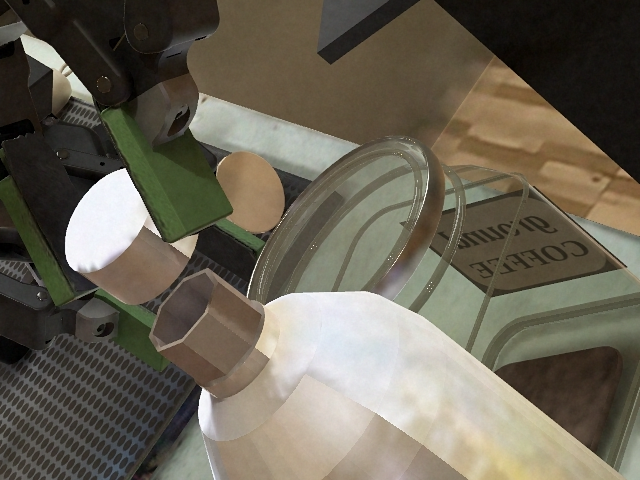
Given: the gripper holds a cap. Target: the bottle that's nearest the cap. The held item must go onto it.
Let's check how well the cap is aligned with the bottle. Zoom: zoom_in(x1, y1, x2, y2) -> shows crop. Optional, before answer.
zoom_in(90, 190, 310, 410)
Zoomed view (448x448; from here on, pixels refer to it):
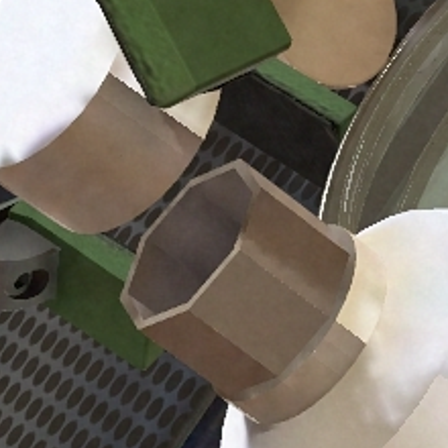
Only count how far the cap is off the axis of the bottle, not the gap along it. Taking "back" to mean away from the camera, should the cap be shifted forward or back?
forward
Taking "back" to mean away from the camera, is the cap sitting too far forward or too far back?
too far back
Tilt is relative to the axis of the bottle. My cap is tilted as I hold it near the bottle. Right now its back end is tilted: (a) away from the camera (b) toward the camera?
b
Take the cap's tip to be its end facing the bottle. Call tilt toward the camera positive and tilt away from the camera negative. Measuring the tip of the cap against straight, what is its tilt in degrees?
-9°
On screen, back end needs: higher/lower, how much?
Higher, 2°
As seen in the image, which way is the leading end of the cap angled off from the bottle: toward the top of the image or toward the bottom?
top
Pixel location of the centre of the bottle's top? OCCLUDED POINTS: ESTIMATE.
(188, 243)
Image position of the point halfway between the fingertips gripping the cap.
(108, 144)
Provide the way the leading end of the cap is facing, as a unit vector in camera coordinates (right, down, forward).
[0.64, 0.49, 0.59]
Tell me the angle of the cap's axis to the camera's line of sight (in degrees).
57
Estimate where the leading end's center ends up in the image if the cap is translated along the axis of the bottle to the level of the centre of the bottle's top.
(214, 188)
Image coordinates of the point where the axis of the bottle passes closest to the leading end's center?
(106, 181)
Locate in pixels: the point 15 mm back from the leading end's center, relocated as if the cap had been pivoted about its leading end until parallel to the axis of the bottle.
(51, 65)
